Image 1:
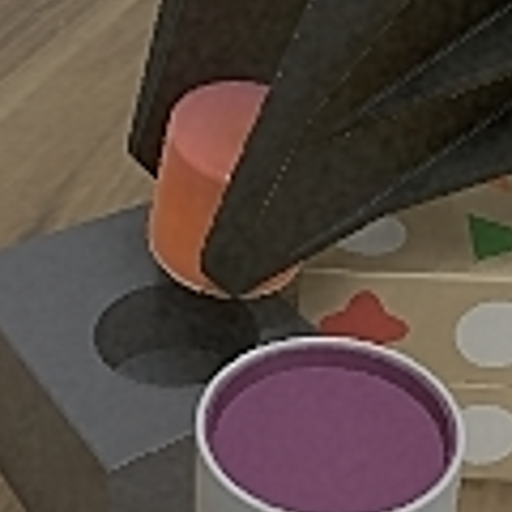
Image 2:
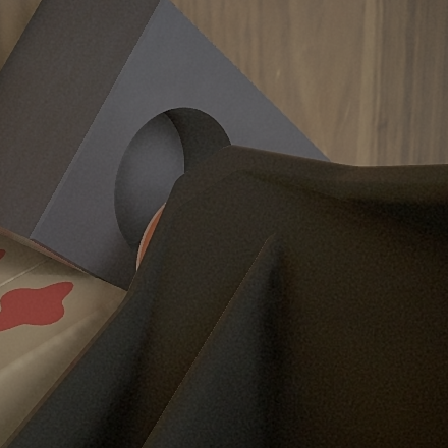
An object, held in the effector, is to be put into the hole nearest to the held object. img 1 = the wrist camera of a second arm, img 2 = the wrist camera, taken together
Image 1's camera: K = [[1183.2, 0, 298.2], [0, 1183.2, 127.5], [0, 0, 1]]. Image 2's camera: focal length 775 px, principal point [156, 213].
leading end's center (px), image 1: [226, 239]
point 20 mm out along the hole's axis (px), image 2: [259, 208]
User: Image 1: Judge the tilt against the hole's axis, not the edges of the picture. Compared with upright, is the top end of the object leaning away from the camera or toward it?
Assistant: toward
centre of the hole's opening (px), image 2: [179, 187]
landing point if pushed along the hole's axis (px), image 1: [224, 306]
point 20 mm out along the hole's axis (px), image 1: [176, 235]
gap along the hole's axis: 14.4 mm
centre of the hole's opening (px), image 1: [177, 331]
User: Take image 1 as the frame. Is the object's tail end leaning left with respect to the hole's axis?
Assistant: no
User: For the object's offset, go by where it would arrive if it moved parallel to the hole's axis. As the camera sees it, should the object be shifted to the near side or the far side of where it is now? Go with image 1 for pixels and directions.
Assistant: the near side
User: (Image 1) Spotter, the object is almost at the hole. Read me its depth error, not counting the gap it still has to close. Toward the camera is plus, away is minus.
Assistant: -7.0 mm
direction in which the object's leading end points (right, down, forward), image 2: [-0.44, -0.12, 0.89]
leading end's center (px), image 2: [210, 263]
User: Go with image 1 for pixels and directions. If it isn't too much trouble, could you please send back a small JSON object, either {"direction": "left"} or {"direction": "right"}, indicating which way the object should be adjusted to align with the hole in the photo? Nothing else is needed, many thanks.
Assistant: {"direction": "left"}
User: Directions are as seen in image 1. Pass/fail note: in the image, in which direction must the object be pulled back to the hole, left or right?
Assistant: Left
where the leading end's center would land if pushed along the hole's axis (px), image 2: [156, 244]
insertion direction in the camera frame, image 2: [-0.62, -0.20, 0.76]
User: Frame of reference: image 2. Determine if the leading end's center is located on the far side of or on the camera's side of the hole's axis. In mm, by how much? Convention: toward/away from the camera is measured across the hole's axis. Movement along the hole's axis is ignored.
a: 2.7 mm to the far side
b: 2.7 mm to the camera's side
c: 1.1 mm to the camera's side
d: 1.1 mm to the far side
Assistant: c
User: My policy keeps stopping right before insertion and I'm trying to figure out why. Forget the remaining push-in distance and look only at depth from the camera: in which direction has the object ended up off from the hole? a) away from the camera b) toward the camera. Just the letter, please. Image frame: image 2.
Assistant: b
